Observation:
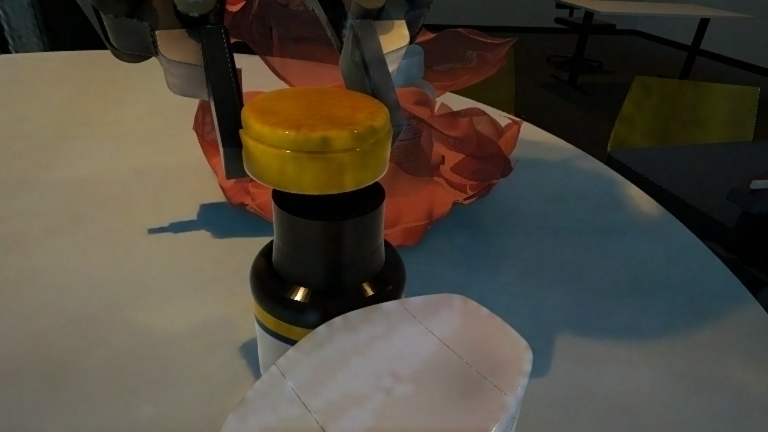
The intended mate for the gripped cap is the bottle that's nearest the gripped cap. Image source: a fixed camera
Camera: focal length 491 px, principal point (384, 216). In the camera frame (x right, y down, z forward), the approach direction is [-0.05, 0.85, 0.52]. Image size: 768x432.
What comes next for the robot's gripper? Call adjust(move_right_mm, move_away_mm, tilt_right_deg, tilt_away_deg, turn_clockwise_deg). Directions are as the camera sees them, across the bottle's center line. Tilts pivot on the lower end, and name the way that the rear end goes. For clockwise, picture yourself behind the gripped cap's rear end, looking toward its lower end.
adjust(3.1, -5.3, 0, 0, 0)

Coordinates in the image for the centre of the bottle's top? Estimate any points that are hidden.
(329, 191)

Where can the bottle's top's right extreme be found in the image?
(385, 191)

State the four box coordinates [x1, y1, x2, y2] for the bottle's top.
[270, 167, 385, 221]

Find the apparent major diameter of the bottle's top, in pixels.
115

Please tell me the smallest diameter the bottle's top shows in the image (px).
54

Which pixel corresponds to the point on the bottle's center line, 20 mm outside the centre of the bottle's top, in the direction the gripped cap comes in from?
(328, 123)

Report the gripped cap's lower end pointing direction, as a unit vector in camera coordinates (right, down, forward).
[-0.06, 0.85, 0.52]

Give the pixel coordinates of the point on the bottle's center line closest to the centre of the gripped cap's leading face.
(329, 168)

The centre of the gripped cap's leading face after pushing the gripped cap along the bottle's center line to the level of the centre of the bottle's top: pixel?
(317, 182)

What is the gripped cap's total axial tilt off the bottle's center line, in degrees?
0
